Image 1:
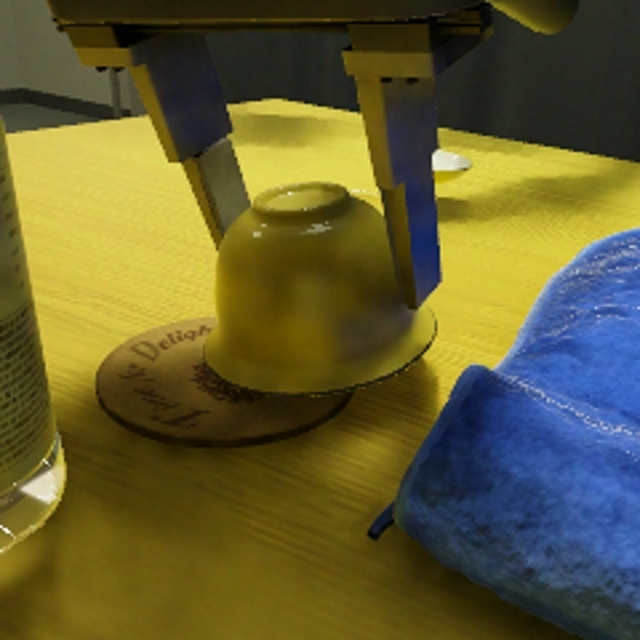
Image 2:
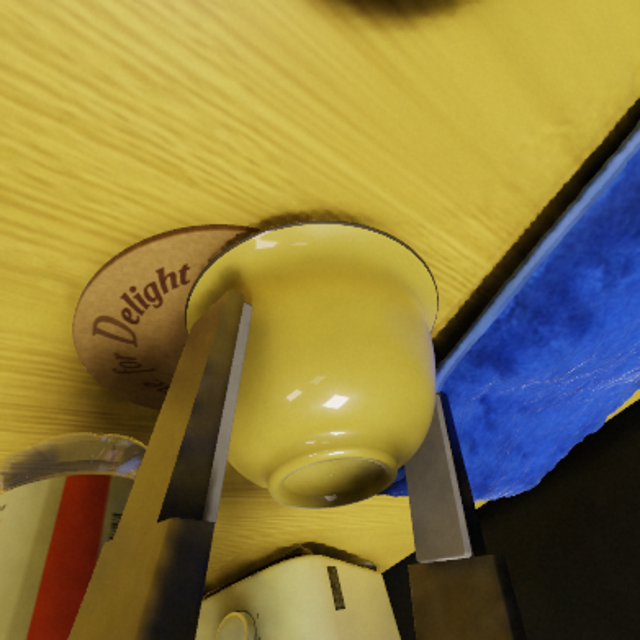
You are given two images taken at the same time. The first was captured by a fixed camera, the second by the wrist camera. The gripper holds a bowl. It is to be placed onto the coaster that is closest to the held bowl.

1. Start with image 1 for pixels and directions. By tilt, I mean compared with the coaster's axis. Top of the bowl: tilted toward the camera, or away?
Toward
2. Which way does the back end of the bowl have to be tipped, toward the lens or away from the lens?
Away from the lens
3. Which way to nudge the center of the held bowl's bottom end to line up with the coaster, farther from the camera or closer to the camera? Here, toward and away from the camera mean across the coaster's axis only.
Closer
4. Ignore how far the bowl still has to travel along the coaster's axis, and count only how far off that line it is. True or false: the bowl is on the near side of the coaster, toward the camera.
False
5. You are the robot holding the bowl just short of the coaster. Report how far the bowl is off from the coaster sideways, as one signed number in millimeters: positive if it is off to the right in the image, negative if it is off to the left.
+34 mm
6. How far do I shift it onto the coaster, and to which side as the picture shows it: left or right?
34 mm to the left
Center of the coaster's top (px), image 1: [231, 366]
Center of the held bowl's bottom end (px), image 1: [321, 334]
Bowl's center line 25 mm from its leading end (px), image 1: [313, 275]
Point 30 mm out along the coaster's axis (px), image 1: [229, 293]
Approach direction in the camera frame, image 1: [-0.09, 0.88, 0.46]
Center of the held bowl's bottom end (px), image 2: [316, 325]
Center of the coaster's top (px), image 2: [223, 339]
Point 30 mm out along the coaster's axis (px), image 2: [229, 407]
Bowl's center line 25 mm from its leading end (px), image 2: [323, 383]
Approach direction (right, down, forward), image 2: [-0.29, -0.62, 0.73]
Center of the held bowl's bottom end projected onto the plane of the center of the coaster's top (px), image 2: [310, 308]
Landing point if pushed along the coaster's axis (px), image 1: [320, 356]
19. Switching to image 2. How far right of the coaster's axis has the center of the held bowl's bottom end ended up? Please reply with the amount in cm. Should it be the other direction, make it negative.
+3.4
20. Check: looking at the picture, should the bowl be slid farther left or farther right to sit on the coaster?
Farther left
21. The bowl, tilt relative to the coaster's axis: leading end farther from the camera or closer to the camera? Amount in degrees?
1° closer
